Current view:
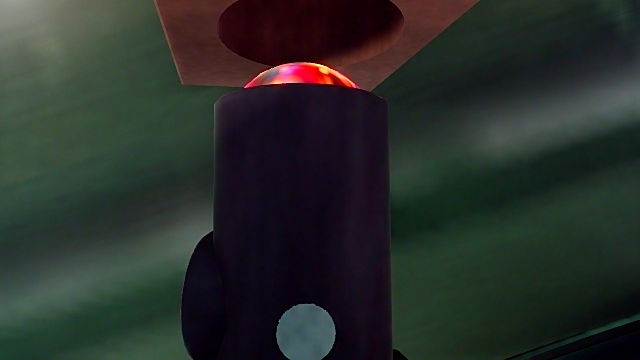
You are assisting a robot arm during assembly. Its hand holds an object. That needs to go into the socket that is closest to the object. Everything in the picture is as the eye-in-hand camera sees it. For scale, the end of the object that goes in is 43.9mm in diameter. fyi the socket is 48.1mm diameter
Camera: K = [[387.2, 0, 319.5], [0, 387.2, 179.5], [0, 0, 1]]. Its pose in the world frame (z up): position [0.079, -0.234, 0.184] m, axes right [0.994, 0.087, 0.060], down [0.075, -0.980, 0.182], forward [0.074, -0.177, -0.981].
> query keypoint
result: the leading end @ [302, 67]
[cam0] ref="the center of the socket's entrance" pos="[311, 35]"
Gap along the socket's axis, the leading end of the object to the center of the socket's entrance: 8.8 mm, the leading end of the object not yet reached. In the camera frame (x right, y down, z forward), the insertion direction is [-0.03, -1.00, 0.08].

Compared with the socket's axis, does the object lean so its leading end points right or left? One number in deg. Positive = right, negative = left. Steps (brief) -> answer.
Leading end at [302, 67]
50 mm back along its center line: [303, 262]
If it were straight, that would be at [308, 262]
The difference has a component of 5.2 px left
At about 3.98 px/mm, that's 5.2 / 3.98 = 1.3 mm
Its back end leans asin(1.3 / 50) = 1° that way, so its leading end points right
Answer: 1
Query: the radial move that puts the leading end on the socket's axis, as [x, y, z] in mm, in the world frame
[2.7, 0.2, -0.4]
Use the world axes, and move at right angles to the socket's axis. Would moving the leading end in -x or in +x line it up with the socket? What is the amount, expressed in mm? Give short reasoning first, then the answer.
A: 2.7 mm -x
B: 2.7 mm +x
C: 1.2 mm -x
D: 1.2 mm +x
Move right ≈ 2.7 mm, along [0.99, 0.11, 0.03]
Move away from the camera ≈ 0.6 mm, along [0.06, -0.25, -0.97]
x: 2.7 × 0.99 + 0.6 × 0.06 = 2.7 mm
Answer: B
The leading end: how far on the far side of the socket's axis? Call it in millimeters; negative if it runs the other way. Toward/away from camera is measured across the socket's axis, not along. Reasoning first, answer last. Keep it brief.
Leading end at [302, 67], socket at [311, 35]
Gap along the axis ≈ 8.8 mm
Pushed straight in, it lands at [301, 35]
Its miss has a component of 0.9 px towards the camera
Scale that way ≈ 1.71 px/mm
Offset = 0.9 / 1.71 = 0.5 mm
Answer: -0.5
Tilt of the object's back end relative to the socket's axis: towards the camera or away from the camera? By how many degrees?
away, 1°
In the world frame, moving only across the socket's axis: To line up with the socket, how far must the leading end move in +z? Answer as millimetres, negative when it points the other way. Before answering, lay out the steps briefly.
Move right ≈ 2.7 mm, along [0.99, 0.11, 0.03]
Move away from the camera ≈ 0.6 mm, along [0.06, -0.25, -0.97]
z: 2.7 × 0.03 + 0.6 × -0.97 = -0.5 mm
Answer: -0.5
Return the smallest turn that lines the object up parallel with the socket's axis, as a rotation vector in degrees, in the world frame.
[-1, 0, 1]
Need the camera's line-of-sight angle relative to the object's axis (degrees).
71°
